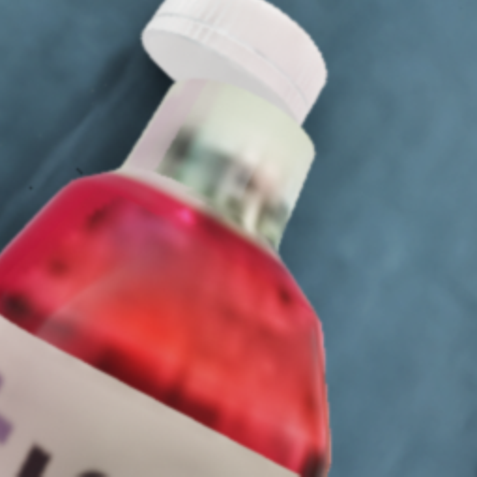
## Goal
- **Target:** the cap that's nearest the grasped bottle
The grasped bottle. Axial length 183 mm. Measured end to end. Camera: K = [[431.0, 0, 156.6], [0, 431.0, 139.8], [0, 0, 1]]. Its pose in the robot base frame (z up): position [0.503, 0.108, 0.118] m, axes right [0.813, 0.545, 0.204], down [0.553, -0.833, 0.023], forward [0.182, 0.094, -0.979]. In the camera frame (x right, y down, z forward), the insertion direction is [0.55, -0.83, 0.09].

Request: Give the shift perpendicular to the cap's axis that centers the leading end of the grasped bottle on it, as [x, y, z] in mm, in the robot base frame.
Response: [-8.1, 0.0, -3.1]
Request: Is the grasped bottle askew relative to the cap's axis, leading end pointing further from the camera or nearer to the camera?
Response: Further
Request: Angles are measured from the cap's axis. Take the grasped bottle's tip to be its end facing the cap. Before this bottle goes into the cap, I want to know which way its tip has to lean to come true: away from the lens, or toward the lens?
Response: Toward the lens
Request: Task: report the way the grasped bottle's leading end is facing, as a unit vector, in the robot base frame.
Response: [-0.02, 0.98, -0.19]
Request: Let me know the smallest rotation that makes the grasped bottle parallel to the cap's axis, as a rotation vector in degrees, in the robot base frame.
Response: [11, 0, -1]
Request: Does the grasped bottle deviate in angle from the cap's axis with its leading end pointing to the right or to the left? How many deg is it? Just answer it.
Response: Left, 4 degrees
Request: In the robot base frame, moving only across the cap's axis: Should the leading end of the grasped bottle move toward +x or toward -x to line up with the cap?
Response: -x
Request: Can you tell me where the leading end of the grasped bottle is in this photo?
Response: (238, 126)
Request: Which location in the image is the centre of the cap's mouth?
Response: (216, 85)
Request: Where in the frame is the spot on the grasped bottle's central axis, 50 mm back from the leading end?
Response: (121, 353)
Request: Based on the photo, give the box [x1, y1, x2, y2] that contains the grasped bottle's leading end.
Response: [169, 77, 314, 166]
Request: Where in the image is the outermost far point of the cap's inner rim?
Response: (209, 102)
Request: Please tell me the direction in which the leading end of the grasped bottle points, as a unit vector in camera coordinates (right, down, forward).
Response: [0.48, -0.83, 0.27]
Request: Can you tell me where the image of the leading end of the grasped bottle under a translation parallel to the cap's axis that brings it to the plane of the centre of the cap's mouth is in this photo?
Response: (251, 105)
